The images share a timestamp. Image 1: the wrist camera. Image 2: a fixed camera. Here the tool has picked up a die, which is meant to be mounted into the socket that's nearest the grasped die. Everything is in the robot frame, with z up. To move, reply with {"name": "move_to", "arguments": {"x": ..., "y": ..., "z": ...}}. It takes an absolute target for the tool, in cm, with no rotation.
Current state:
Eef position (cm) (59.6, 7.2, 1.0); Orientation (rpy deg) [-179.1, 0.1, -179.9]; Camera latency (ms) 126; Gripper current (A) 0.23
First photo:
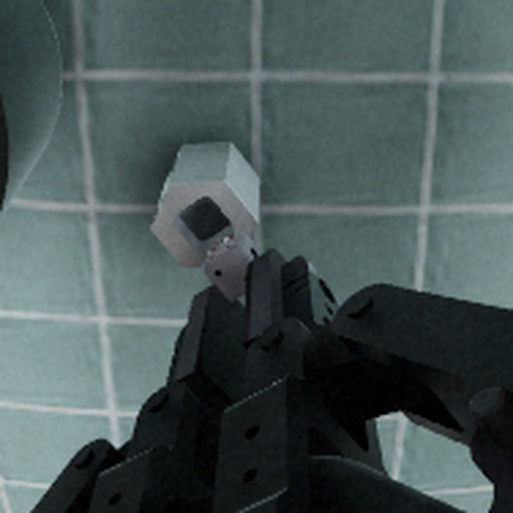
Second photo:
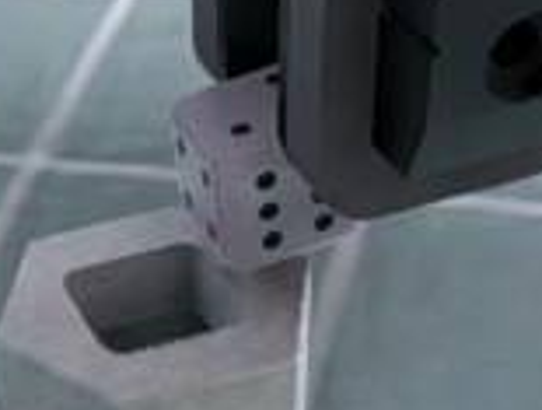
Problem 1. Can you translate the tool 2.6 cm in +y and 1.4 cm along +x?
{"name": "move_to", "arguments": {"x": 61.0, "y": 9.8, "z": 1.0}}
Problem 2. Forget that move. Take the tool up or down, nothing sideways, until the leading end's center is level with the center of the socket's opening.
{"name": "move_to", "arguments": {"x": 59.6, "y": 7.2, "z": 0.8}}
